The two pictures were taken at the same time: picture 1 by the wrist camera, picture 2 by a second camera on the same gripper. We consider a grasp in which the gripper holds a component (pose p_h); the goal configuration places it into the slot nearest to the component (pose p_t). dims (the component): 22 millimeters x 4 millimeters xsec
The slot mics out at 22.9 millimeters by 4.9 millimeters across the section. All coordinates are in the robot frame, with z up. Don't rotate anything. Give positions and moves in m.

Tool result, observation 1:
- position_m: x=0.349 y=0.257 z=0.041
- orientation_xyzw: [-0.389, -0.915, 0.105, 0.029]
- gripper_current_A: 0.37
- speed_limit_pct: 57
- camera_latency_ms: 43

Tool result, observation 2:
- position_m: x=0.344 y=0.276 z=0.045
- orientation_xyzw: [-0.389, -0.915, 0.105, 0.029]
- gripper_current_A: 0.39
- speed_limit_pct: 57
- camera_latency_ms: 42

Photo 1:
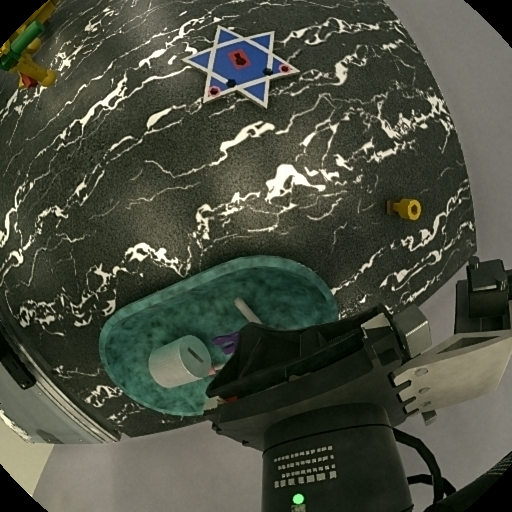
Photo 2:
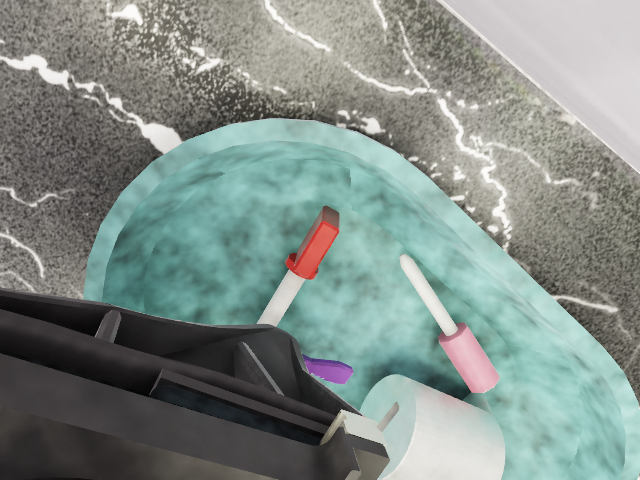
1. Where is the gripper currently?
x=0.344 y=0.276 z=0.045

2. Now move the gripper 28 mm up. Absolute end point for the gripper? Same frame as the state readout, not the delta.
x=0.344 y=0.276 z=0.073
